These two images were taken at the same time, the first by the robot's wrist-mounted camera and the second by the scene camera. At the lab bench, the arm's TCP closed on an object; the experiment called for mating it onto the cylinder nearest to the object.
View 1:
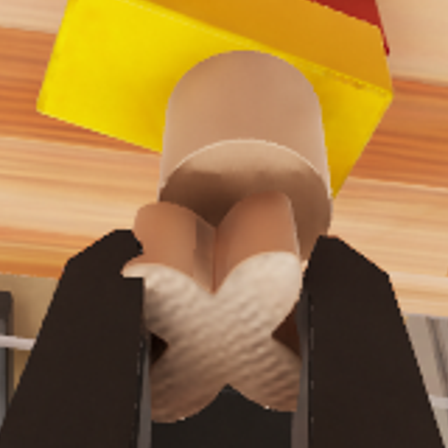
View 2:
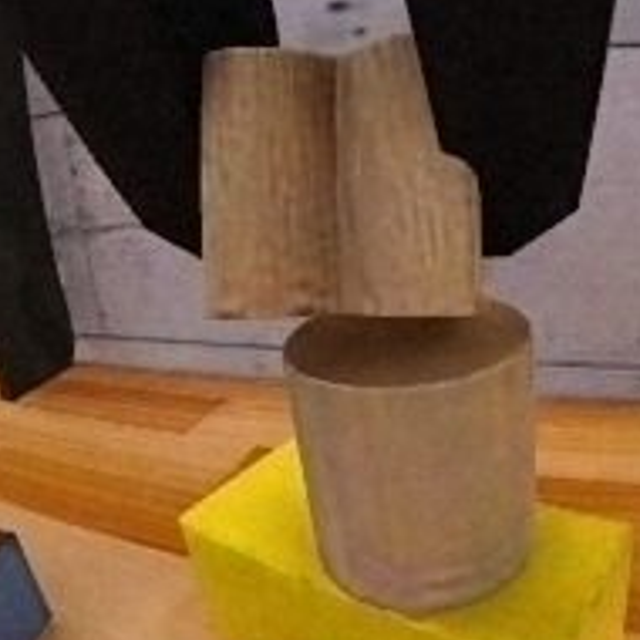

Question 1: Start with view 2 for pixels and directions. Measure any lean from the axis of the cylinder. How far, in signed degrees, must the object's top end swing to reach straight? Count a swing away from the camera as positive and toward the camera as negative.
-16°
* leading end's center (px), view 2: [355, 309]
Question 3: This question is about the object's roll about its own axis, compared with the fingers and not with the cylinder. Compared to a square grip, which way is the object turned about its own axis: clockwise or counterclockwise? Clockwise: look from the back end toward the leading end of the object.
counterclockwise
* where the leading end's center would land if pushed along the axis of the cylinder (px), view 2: [361, 357]
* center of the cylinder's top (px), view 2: [406, 331]
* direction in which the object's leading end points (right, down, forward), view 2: [0.03, 1.00, 0.06]
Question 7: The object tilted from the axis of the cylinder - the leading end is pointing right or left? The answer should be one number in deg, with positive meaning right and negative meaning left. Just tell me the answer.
-5
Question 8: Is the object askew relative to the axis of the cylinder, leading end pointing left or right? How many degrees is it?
5 deg left
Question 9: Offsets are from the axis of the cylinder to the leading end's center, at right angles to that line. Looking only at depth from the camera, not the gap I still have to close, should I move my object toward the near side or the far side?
Toward the far side.
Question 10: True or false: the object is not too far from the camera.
True
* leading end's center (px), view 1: [222, 270]
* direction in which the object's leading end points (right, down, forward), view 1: [-0.01, -0.39, 0.92]
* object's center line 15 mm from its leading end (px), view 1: [222, 310]
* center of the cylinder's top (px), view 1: [244, 215]
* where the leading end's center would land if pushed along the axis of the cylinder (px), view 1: [223, 249]
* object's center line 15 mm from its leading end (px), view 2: [351, 163]
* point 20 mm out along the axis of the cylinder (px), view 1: [245, 298]
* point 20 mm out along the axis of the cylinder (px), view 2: [389, 154]
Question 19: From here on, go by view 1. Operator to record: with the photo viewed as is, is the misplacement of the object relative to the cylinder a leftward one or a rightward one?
Leftward
